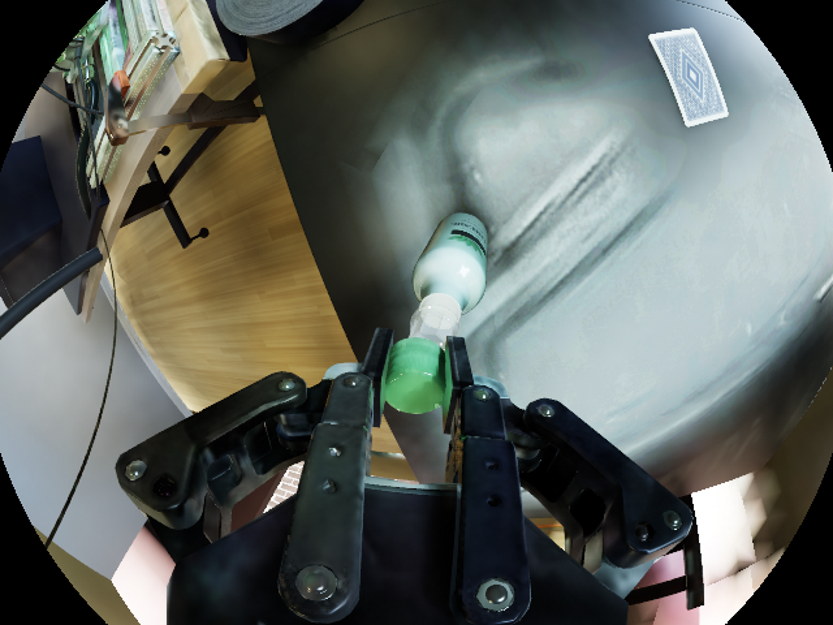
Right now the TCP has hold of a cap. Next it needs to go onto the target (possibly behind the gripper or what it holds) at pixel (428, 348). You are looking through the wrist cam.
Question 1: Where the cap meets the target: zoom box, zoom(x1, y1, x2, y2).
zoom(340, 290, 480, 430)
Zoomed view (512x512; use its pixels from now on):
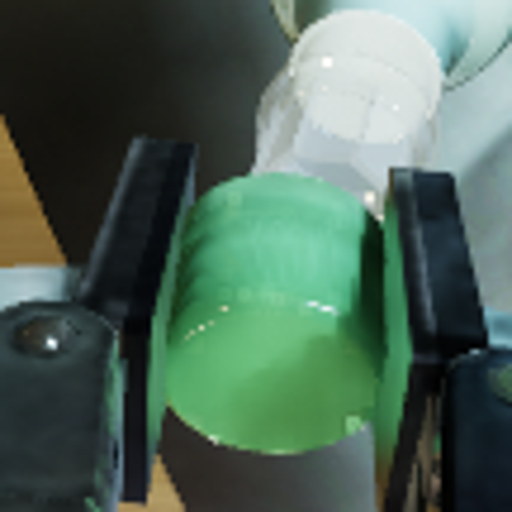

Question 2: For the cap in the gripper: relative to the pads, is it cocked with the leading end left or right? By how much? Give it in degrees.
1 deg left

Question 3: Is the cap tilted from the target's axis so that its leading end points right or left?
left

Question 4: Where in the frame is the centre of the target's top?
(323, 214)

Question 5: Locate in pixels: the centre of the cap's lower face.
(279, 256)

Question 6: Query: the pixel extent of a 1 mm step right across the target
8.0

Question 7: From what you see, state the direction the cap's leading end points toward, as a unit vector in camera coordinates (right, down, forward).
[0.04, -0.55, 0.84]

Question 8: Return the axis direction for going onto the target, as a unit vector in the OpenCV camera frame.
[0.22, -0.53, 0.82]

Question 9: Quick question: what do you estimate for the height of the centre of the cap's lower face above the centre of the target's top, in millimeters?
12

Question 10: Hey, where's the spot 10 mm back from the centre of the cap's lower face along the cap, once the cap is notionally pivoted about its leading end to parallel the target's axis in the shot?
(259, 317)

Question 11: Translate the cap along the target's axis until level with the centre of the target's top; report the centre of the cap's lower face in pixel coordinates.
(301, 193)

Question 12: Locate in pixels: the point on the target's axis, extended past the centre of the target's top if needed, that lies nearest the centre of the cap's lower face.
(304, 279)
